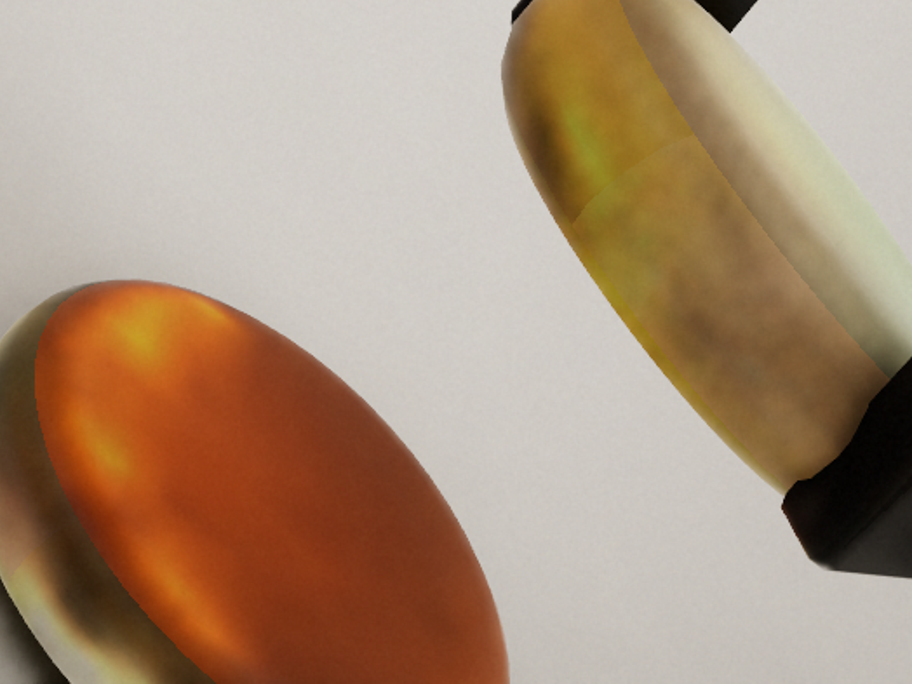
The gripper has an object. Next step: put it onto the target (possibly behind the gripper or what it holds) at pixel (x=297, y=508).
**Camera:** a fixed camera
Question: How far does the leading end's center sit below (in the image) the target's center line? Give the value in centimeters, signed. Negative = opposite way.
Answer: +1.0
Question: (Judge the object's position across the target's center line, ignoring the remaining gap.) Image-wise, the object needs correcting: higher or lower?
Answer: Higher
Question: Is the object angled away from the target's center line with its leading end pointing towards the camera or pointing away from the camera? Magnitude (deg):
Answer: 10.0° towards
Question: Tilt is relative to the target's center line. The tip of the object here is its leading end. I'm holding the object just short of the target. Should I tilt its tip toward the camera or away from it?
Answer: Away from the camera.
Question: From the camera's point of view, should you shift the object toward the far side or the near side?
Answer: The near side
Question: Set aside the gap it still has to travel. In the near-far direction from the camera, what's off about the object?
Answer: It's too far from the camera.
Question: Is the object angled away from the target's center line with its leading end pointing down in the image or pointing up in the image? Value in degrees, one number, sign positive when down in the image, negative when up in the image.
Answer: -7.0
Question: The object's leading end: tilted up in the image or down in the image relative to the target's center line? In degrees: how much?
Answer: 7.0° up
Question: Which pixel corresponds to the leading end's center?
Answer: (661, 296)
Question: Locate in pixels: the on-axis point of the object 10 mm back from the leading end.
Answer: (743, 236)
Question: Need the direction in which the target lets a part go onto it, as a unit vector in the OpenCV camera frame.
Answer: [-0.62, 0.67, 0.40]
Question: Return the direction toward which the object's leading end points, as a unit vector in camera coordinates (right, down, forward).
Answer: [-0.76, 0.60, 0.25]
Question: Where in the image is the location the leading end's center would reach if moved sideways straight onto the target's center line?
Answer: (552, 261)
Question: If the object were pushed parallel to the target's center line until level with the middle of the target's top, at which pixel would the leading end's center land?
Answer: (410, 533)
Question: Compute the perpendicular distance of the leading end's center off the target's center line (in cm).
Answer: 1.7
